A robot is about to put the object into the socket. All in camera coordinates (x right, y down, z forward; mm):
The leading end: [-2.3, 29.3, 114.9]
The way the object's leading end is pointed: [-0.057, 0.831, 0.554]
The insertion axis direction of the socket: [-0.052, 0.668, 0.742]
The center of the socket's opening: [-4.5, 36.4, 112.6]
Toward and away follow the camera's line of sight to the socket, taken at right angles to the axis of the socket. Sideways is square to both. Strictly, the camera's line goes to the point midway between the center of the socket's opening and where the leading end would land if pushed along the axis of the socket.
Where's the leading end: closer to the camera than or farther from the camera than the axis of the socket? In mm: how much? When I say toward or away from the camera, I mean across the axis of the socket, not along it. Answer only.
Farther, 6.9 mm
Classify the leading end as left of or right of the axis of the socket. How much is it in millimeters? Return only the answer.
Right, 1.8 mm
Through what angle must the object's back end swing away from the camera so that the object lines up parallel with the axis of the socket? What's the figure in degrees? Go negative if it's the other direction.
-14
